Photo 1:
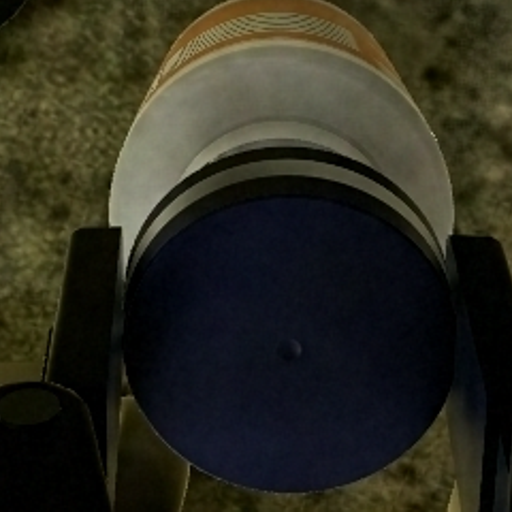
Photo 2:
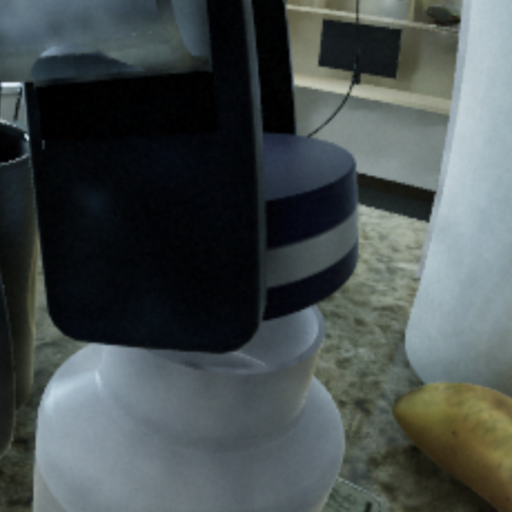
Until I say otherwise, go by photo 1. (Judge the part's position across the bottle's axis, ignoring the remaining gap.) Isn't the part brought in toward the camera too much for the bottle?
No

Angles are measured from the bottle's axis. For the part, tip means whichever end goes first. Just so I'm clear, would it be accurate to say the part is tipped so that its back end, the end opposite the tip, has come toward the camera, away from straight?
No

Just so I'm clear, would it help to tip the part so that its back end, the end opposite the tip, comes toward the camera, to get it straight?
Yes
